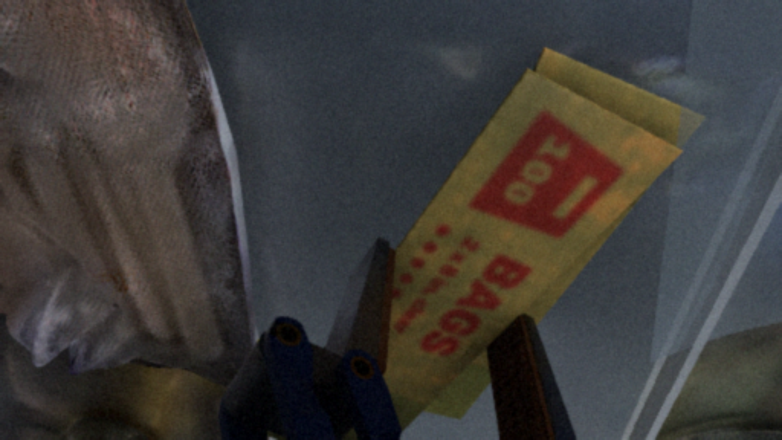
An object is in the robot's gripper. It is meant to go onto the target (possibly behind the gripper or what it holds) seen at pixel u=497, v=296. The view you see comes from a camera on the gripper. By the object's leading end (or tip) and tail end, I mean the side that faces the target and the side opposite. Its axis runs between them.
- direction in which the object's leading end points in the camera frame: [0.05, -0.52, 0.85]

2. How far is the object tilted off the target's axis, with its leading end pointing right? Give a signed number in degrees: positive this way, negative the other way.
-4.5

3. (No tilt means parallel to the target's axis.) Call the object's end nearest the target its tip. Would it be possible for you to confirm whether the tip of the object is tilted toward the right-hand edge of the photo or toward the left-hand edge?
It is tilted toward the left-hand edge.
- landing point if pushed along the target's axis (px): (429, 281)

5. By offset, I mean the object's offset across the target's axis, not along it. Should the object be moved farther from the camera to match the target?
Yes

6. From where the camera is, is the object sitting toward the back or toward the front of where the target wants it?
front

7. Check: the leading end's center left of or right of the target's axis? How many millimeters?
27.4 mm left

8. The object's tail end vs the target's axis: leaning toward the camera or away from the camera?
toward

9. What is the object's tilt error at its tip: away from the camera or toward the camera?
The tip is off by 6.4° away from the camera.
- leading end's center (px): (426, 320)
